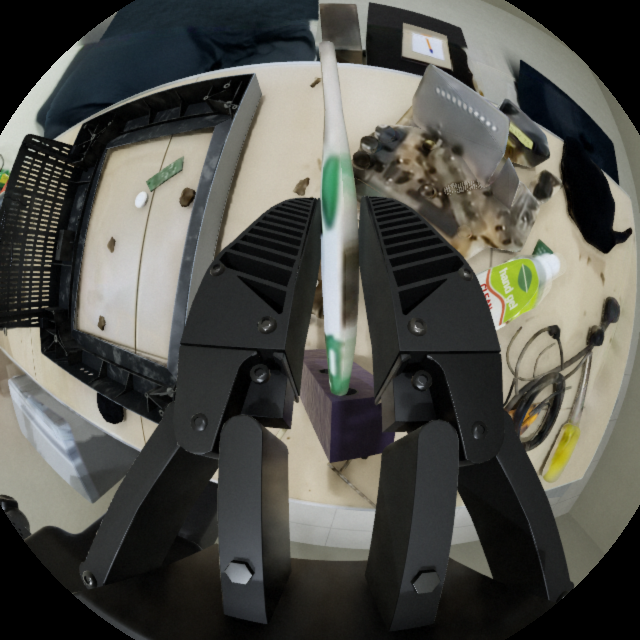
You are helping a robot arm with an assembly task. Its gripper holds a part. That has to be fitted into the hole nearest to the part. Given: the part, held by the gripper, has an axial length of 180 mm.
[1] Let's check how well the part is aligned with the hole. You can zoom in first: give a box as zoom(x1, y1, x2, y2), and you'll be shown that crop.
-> zoom(290, 290, 400, 400)
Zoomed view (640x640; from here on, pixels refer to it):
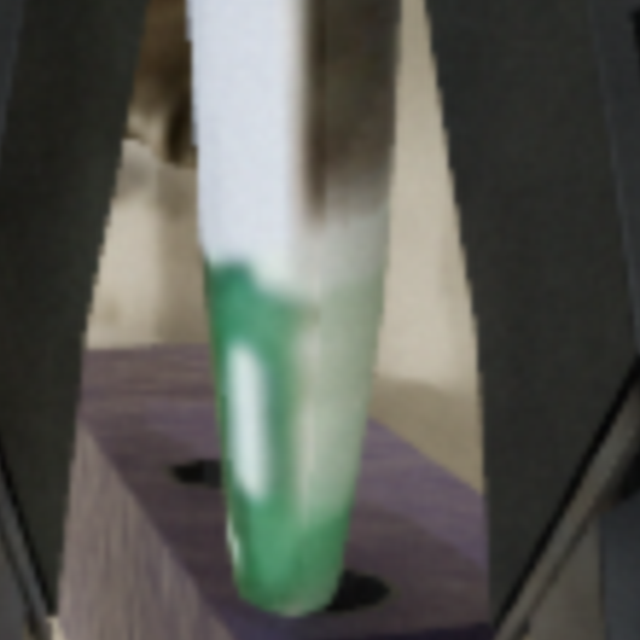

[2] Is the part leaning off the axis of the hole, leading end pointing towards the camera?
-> no

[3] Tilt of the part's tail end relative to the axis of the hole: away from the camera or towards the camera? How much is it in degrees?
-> towards, 23°

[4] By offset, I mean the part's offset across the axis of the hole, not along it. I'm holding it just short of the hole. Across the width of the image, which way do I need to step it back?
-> To the right.

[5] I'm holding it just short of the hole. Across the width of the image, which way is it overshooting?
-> To the left.

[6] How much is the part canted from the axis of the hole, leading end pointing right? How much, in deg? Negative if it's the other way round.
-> 0

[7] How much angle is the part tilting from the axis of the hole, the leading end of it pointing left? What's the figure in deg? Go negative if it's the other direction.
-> 0

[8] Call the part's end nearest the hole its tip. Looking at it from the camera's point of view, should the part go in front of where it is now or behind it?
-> behind

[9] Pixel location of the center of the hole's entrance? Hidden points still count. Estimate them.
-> x=322, y=589

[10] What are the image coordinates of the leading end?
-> x=286, y=588

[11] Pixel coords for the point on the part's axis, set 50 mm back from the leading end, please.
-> x=294, y=71

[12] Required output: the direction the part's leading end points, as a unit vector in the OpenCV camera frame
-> [0.03, 0.87, 0.49]

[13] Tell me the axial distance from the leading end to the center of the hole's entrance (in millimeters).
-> 2.5 mm

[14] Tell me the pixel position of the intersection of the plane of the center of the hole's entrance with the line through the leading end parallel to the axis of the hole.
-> x=285, y=613

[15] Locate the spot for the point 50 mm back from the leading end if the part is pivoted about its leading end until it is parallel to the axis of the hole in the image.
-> x=301, y=14
